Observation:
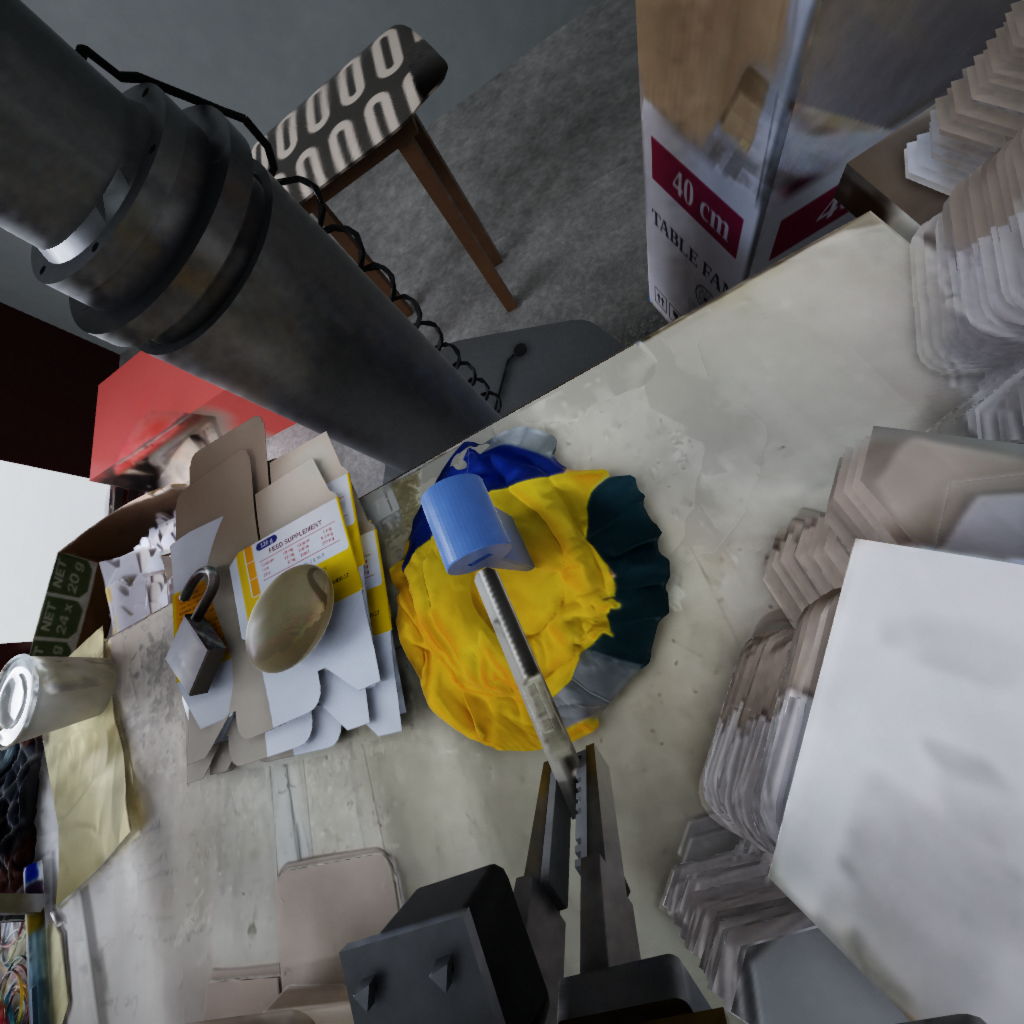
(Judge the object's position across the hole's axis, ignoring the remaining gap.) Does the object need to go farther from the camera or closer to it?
Closer to the camera, by 7.5 mm.
